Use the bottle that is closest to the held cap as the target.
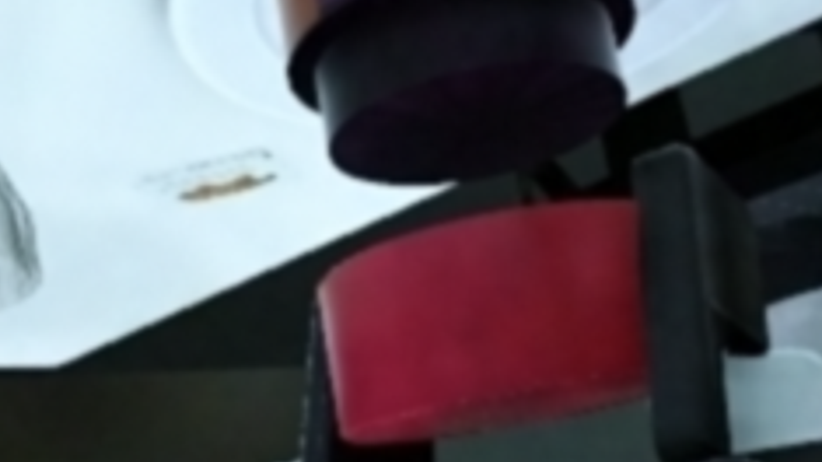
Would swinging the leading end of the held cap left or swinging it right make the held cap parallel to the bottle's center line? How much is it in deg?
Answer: 1° left
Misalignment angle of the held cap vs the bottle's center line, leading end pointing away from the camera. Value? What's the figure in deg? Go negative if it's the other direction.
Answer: 0
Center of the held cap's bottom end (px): (502, 261)
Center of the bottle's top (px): (479, 131)
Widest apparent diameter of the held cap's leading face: 374 px
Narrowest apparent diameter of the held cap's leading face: 86 px
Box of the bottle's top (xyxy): [327, 61, 628, 185]
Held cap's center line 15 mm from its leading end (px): (524, 371)
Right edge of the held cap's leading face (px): (684, 226)
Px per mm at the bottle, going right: 7.2
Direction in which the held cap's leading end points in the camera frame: [-0.18, -0.95, 0.24]
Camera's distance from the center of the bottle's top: 13.4 cm
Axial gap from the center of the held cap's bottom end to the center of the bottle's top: 18.7 mm
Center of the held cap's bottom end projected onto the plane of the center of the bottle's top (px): (476, 133)
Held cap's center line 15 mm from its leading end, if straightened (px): (525, 371)
